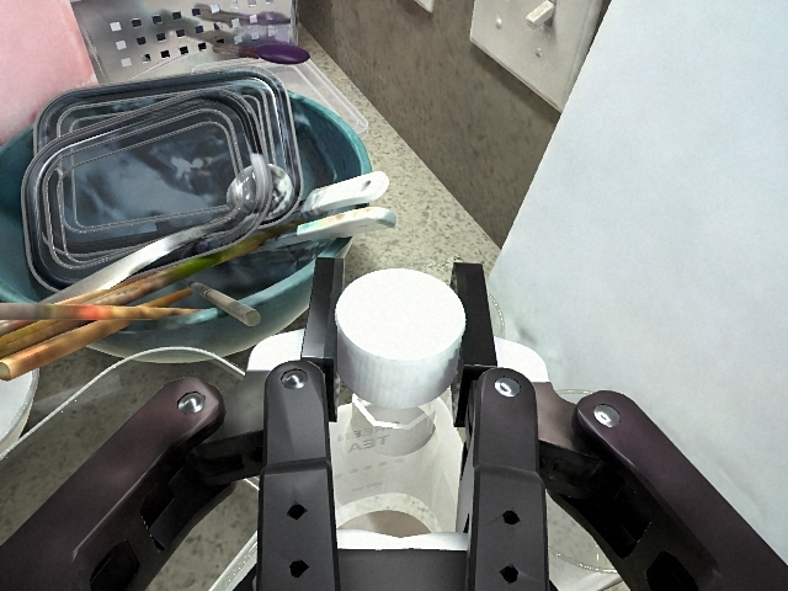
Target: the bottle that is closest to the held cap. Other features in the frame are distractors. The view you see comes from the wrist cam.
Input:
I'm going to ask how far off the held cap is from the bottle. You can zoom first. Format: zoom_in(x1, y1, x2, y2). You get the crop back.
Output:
zoom_in(250, 250, 530, 530)
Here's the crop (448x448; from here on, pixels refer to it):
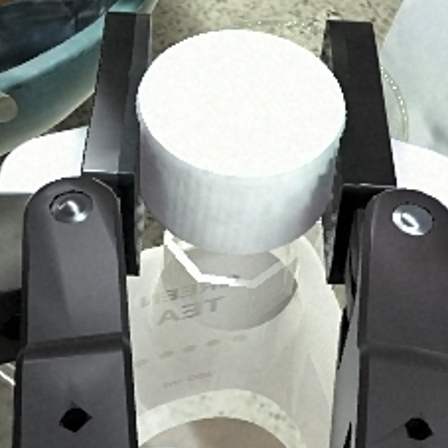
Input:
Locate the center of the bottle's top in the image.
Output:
(233, 225)
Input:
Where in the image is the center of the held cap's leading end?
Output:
(234, 173)
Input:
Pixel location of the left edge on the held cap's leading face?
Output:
(136, 164)
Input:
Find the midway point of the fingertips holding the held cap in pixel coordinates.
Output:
(236, 62)
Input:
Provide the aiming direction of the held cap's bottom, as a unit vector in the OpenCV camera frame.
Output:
[-0.06, 0.72, 0.69]
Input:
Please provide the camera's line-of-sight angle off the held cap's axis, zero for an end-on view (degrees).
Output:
40°
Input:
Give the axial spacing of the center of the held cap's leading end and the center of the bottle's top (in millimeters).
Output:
23 mm
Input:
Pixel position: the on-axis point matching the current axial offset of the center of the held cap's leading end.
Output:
(240, 148)
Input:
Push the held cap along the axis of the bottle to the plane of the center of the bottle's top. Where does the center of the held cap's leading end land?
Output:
(228, 249)
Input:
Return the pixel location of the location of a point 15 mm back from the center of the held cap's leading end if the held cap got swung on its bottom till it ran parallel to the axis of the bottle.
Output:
(239, 112)
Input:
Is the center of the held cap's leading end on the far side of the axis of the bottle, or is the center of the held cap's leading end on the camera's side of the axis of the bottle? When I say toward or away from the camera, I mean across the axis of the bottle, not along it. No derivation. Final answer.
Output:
camera's side
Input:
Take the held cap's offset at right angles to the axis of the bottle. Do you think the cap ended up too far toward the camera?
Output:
Yes
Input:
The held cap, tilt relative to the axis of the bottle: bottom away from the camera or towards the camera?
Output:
towards
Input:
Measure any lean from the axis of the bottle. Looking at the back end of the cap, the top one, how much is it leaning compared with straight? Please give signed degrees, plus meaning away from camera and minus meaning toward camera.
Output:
+5°
